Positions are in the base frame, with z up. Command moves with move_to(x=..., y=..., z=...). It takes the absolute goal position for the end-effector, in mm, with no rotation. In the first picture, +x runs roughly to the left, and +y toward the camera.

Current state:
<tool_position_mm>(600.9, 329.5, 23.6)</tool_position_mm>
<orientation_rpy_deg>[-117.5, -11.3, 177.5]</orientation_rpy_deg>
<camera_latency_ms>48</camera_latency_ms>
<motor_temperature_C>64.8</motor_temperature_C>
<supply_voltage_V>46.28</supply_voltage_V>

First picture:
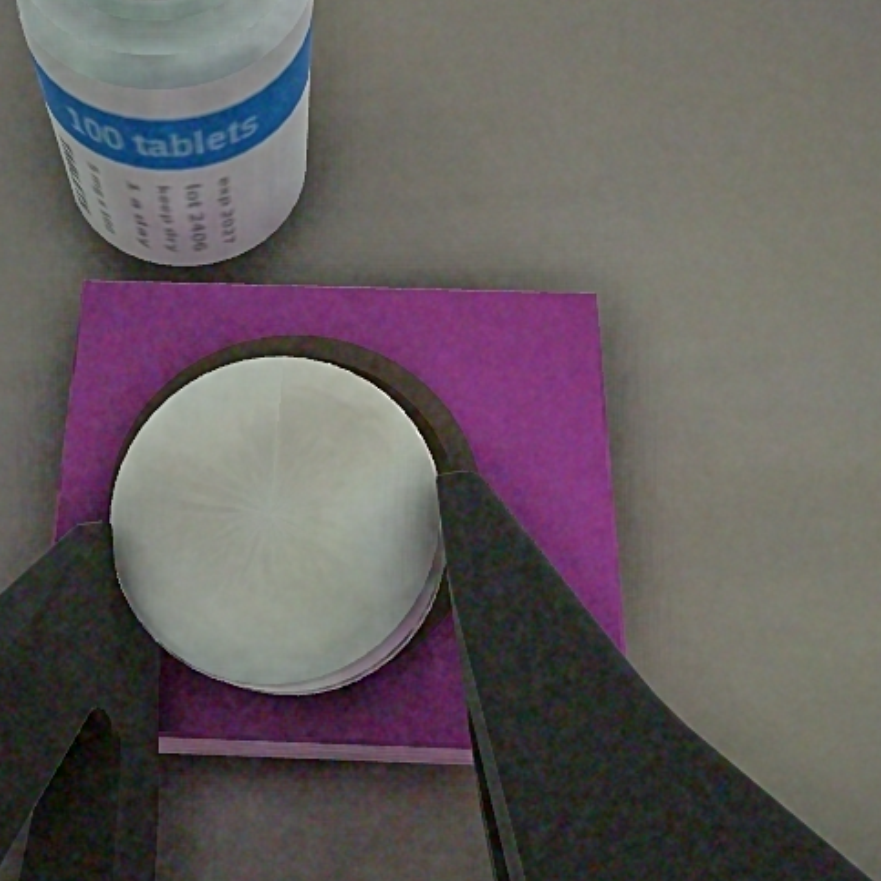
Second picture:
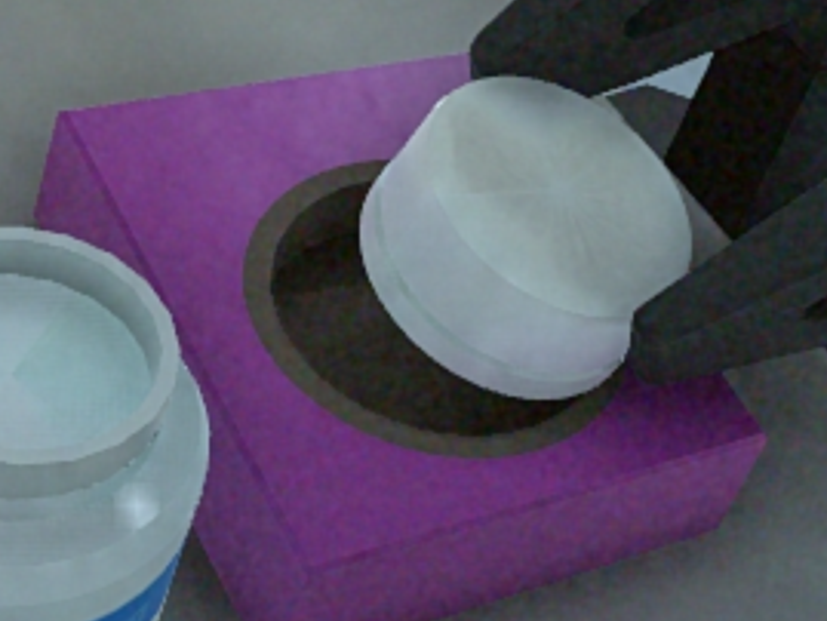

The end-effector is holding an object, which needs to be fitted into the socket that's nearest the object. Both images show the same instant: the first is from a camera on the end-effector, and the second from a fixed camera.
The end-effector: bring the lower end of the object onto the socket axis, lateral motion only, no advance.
move_to(x=599.9, y=324.5, z=23.6)
